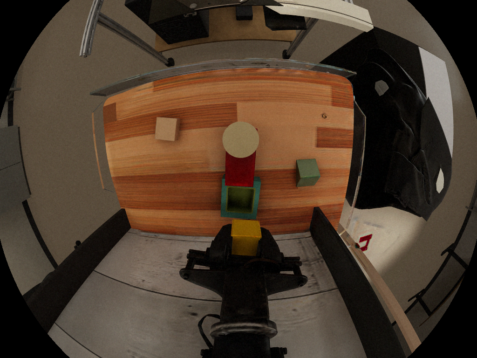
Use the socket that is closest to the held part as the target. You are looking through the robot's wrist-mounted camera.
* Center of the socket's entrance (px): (240, 200)
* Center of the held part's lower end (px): (244, 230)
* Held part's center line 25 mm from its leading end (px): (245, 245)
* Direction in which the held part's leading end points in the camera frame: [0.02, -0.32, 0.95]

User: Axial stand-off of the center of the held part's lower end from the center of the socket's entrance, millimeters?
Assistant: Hard to tell from this far: about 30 to 53 mm. A closer look would help.
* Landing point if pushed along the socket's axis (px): (244, 211)

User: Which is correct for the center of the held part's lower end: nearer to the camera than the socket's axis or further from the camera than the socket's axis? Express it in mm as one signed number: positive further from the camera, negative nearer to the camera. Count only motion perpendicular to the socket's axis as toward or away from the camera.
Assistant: 16

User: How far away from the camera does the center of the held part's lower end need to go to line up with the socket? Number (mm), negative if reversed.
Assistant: -16

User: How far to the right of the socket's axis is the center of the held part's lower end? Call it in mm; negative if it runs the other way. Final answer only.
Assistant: 6

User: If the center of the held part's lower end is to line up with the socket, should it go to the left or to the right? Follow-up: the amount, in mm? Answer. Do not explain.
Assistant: Left, 6 mm
